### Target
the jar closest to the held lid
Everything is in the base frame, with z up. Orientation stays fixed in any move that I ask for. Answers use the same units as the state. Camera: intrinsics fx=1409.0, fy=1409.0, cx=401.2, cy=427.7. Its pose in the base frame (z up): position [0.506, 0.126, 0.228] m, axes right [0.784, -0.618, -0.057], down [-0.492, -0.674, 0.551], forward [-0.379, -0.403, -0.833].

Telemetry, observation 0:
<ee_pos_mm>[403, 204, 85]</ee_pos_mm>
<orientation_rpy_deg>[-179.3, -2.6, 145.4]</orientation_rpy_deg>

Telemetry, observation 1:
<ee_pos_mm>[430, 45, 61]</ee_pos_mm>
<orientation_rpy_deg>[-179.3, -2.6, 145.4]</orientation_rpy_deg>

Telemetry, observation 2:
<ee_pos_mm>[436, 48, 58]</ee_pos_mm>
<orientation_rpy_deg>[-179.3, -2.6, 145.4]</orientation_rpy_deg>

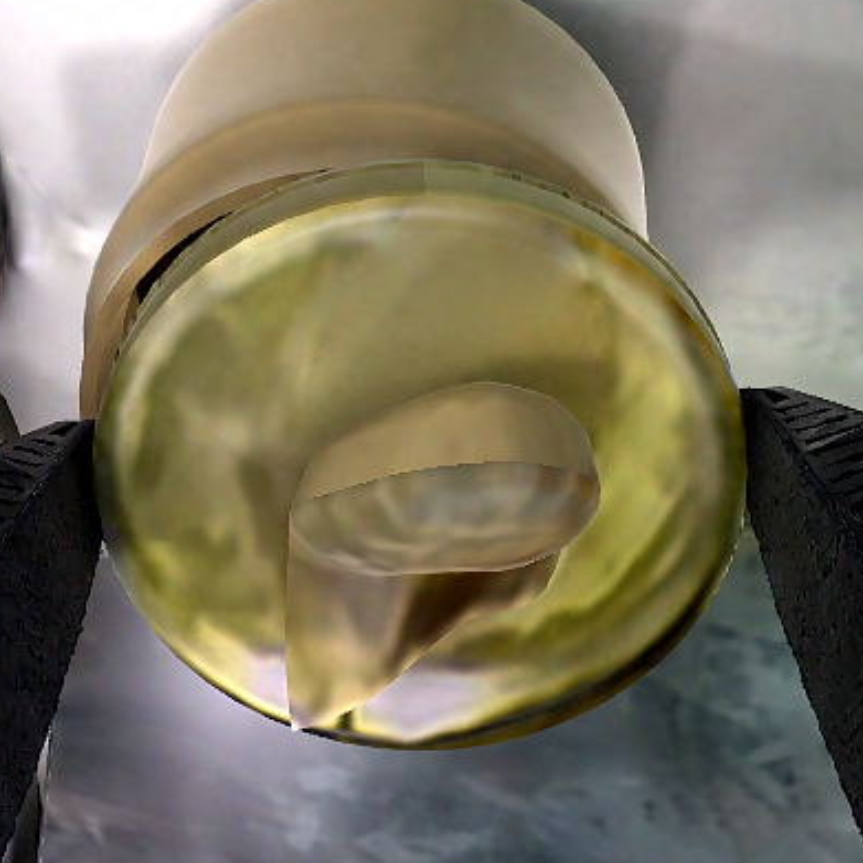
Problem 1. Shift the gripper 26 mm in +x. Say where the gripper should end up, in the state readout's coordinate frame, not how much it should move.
[462, 48, 58]
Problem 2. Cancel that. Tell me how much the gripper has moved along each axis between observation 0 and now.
[33, -156, -27]
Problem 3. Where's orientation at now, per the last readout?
[-179.3, -2.6, 145.4]
